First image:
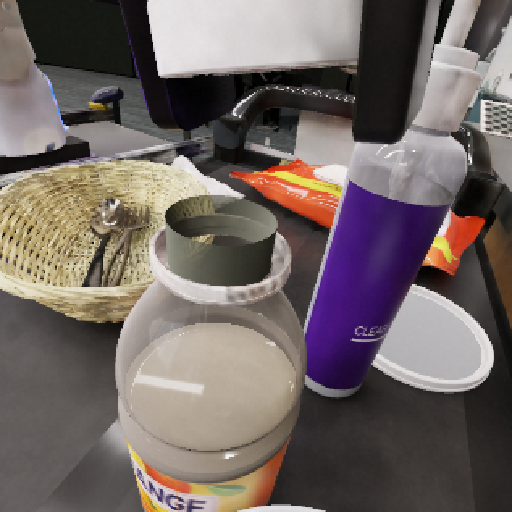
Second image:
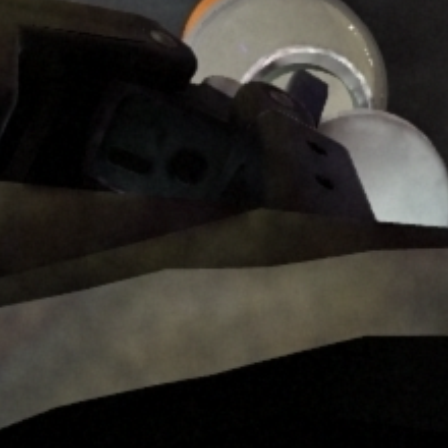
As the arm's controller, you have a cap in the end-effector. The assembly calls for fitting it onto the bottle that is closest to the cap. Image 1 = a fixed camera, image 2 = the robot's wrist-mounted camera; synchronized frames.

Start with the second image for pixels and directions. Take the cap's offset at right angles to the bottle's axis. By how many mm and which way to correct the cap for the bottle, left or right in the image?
5.5 mm left
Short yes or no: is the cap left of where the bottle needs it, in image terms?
No
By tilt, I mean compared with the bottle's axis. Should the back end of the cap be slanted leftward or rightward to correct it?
It should be slanted rightward.
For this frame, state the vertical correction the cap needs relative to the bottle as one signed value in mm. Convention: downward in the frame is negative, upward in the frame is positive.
+7.7 mm
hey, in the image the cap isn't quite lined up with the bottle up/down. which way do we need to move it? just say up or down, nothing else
up
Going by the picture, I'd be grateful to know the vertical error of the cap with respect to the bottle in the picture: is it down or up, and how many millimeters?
Down, 7.7 mm
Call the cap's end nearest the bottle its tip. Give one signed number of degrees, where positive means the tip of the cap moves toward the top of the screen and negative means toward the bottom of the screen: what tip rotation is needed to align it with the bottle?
5
